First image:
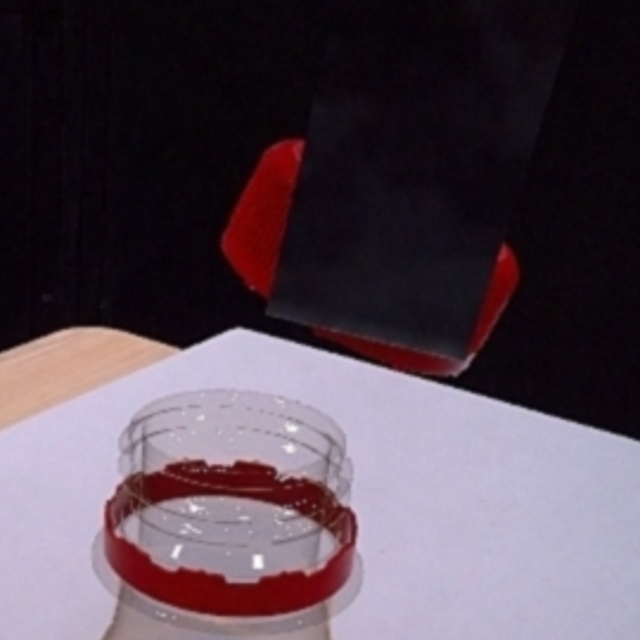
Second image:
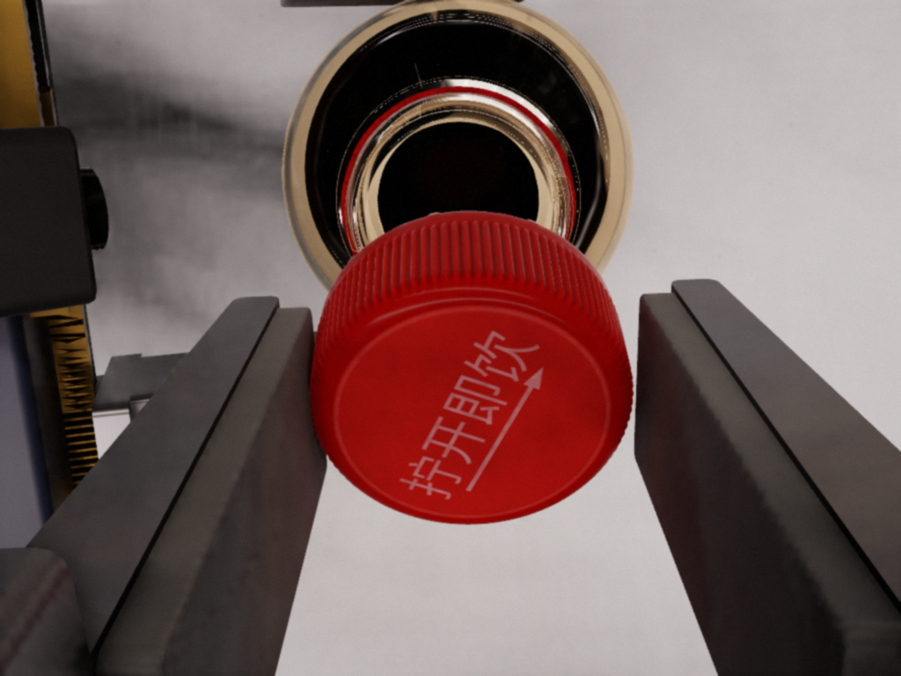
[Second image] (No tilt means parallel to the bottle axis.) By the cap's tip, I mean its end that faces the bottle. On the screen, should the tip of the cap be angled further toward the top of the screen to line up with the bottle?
No
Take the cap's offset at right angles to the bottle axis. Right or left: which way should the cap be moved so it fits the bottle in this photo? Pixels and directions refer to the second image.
left
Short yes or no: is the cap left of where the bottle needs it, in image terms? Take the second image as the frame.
No
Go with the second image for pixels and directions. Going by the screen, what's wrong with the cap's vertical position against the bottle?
It's low
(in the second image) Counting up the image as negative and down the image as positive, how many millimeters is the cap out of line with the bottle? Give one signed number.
+10 mm
